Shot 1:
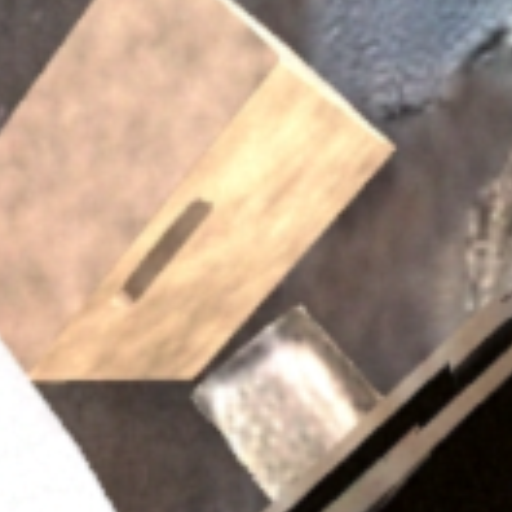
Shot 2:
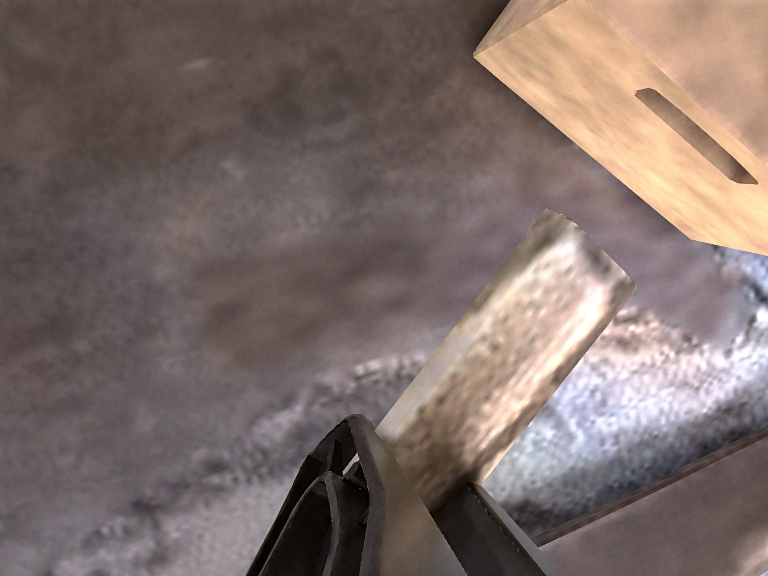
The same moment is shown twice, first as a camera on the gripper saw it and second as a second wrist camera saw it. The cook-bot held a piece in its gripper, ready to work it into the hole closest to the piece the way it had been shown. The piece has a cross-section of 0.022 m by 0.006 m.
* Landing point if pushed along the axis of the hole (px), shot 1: [166, 260]

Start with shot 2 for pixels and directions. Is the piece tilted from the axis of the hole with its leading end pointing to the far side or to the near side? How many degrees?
Far side, 1 degree
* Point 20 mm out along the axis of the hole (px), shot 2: [612, 246]
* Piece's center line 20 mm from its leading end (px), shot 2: [515, 350]
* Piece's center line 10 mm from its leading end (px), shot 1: [286, 399]
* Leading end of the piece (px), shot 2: [595, 248]

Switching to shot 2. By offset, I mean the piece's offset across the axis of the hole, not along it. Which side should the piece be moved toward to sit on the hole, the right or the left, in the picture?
right

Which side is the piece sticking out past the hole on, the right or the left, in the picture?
left
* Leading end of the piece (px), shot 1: [247, 352]
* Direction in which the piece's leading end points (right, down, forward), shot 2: [0.60, -0.79, -0.07]
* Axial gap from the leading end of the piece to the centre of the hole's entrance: 21.5 mm
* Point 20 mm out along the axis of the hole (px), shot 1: [237, 341]
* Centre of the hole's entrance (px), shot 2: [696, 137]
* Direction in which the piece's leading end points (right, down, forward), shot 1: [-0.62, -0.71, 0.32]
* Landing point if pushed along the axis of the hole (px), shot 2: [683, 134]
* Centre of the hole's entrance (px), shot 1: [161, 254]

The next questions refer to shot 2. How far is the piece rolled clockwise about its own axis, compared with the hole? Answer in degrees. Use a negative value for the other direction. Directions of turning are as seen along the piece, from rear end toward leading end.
20

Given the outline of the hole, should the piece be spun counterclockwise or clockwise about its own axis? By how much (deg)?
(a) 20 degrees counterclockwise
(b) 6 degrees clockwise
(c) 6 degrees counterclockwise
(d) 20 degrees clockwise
a
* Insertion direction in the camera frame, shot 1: [-0.64, -0.70, 0.31]

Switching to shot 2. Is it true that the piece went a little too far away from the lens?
Yes

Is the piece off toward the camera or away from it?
away

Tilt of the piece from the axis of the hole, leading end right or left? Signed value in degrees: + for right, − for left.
0

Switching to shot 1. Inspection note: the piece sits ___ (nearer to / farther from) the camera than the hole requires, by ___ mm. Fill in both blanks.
Farther from, 2.6 mm

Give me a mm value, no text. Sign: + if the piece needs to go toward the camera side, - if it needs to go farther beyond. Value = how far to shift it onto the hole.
2.6
